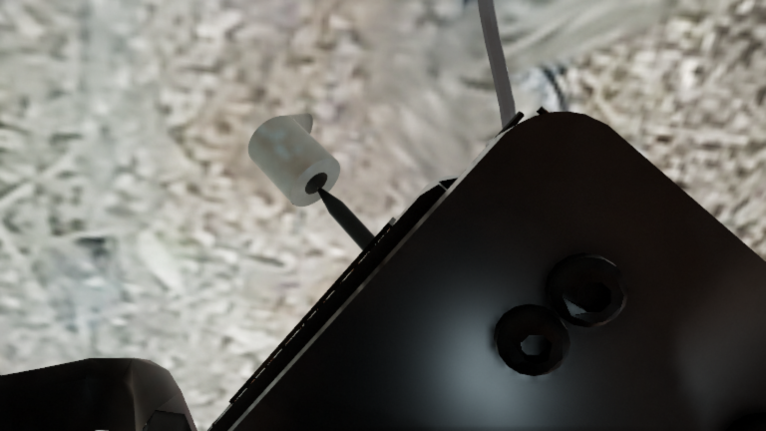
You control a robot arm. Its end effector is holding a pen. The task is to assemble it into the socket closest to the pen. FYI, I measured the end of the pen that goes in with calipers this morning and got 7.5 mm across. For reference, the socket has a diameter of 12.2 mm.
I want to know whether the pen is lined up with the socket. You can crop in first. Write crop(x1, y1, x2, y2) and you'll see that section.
crop(260, 150, 360, 250)
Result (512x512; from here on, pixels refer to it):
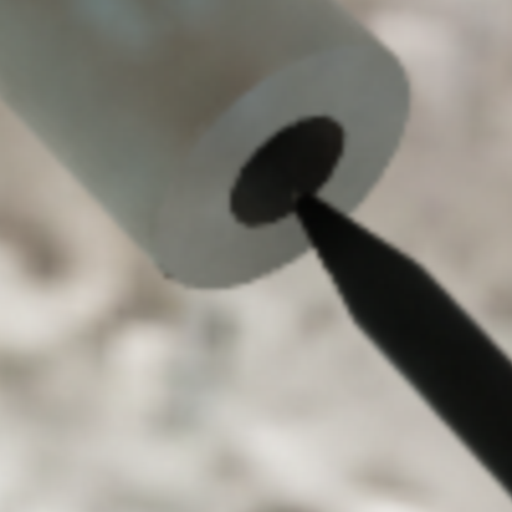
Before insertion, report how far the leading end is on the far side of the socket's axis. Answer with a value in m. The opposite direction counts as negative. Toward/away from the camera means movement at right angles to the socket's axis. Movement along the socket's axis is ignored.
-0.0013
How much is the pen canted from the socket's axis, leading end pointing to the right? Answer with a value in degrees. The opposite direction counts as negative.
2
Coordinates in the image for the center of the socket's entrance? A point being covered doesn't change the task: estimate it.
[288, 172]
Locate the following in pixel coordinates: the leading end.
[292, 191]
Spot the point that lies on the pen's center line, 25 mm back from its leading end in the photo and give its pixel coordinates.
[472, 385]
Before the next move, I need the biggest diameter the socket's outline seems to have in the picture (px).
143 px
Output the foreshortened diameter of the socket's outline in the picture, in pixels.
73 px
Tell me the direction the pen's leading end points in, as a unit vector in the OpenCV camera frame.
[-0.64, -0.66, 0.39]
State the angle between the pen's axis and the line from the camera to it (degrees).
57°
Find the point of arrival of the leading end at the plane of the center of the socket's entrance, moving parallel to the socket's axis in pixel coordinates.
[275, 173]
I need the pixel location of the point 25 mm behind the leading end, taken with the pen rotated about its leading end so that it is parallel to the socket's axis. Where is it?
[483, 383]
